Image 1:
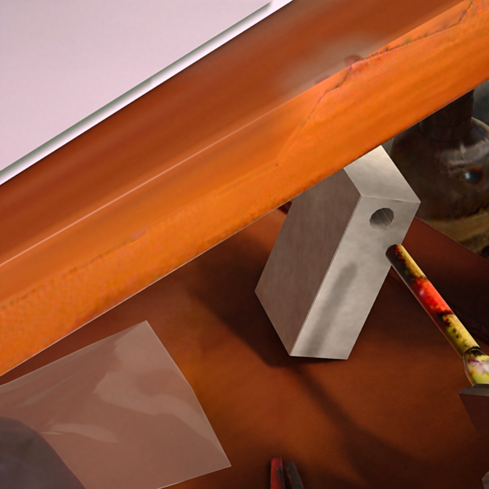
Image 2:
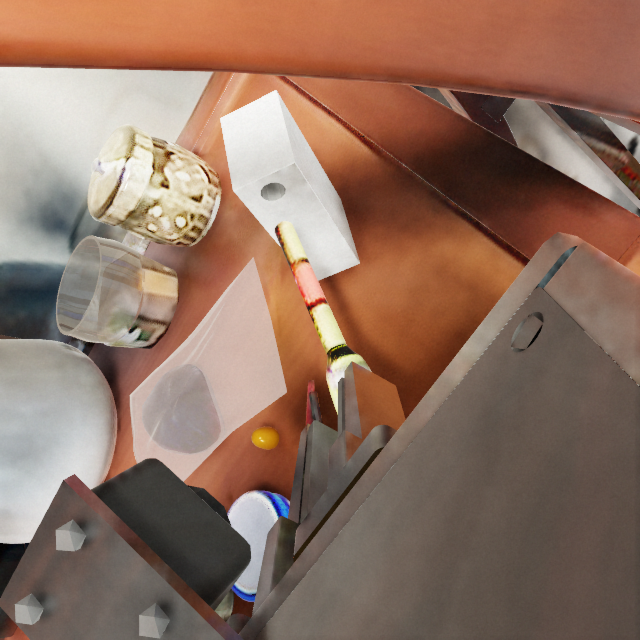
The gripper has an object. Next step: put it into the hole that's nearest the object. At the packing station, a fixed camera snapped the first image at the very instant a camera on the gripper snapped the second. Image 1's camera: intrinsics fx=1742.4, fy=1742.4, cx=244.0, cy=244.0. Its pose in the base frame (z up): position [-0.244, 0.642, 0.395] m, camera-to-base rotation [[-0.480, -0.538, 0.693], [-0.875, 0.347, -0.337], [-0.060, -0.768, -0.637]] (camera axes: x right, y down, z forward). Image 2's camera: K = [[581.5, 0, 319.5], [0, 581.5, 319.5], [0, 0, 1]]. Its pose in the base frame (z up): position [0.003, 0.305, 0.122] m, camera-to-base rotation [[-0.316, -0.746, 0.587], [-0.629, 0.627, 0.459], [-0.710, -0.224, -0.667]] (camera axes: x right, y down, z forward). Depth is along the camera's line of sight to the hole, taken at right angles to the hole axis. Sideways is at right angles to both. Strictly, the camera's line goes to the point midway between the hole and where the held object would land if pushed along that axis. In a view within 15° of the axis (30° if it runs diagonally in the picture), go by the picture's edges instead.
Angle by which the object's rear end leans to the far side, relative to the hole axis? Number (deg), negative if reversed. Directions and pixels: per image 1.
8
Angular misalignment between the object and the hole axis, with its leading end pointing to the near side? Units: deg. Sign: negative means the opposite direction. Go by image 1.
8
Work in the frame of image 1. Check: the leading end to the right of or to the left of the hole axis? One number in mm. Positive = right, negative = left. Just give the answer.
-3
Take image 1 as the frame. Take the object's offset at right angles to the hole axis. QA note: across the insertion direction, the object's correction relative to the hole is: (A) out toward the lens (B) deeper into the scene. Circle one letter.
A
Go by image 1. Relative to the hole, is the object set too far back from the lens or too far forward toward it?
Too far back from the lens, 2 mm.
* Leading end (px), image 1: (392, 248)
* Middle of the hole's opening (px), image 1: (381, 218)
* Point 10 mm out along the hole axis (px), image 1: (392, 234)
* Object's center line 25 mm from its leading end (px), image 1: (427, 295)
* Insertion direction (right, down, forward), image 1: [-0.33, -0.59, 0.74]
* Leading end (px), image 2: (282, 225)
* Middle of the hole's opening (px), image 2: (273, 191)
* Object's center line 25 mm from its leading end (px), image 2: (305, 278)
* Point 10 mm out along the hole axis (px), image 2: (277, 212)
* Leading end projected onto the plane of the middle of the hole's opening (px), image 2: (276, 197)
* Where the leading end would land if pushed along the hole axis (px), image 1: (377, 226)
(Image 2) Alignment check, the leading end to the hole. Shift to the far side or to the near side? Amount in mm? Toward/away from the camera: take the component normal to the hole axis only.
3 mm to the near side
